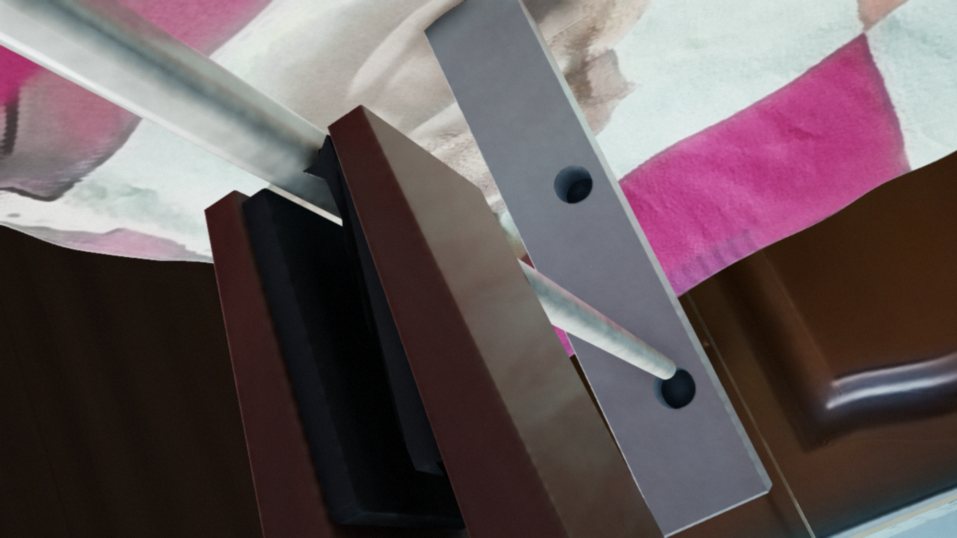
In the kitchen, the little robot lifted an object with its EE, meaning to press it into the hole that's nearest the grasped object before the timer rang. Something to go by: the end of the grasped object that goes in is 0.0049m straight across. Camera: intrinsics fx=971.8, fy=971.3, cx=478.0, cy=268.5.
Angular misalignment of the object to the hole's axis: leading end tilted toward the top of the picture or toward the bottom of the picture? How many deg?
7 deg down
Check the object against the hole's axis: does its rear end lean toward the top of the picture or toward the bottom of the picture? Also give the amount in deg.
7 deg up
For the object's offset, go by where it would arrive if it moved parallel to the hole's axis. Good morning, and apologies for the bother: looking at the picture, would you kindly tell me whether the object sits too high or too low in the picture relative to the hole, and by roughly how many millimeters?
Too high, by 3.0 mm
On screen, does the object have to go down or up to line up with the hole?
Down
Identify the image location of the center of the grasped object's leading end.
(667, 369)
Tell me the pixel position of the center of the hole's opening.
(674, 387)
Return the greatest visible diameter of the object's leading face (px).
21
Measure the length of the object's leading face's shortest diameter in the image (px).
20
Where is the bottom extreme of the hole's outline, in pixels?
(674, 409)
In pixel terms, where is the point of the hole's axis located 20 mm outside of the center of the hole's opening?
(663, 385)
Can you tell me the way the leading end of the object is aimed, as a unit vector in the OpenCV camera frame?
[0.45, 0.25, 0.85]
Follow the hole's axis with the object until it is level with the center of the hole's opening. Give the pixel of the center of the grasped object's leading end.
(683, 376)
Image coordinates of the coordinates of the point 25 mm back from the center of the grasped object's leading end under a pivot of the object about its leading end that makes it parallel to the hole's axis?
(650, 363)
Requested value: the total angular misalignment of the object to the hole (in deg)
11
